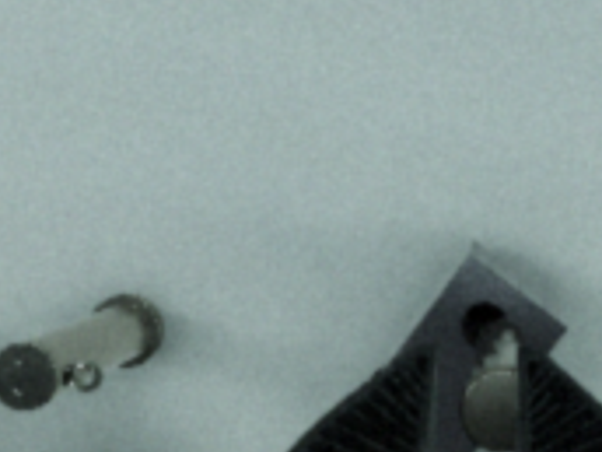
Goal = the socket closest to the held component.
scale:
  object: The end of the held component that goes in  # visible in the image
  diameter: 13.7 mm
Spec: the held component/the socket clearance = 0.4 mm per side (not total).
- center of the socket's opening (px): (484, 326)
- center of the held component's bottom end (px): (501, 343)
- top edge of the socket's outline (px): (484, 302)
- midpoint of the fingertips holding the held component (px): (503, 392)
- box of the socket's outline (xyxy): [460, 302, 508, 349]
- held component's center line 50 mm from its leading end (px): (502, 393)
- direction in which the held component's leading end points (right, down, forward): [0.00, -0.01, 1.00]
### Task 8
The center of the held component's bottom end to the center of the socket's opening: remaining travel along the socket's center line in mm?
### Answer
Hard to tell when looking along the axis: probably 7 to 33 mm. A side view would settle it.
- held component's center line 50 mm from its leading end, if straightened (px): (502, 394)
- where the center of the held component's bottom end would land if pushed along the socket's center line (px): (500, 332)
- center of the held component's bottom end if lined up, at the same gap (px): (484, 336)
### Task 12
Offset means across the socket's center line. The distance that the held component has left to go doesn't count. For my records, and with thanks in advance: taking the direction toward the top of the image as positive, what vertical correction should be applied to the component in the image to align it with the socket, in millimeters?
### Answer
+2 mm
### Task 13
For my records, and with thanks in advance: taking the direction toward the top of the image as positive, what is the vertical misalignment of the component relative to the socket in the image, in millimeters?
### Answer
-2 mm
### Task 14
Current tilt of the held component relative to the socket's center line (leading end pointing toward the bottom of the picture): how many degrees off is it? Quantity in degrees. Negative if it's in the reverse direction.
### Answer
0.4
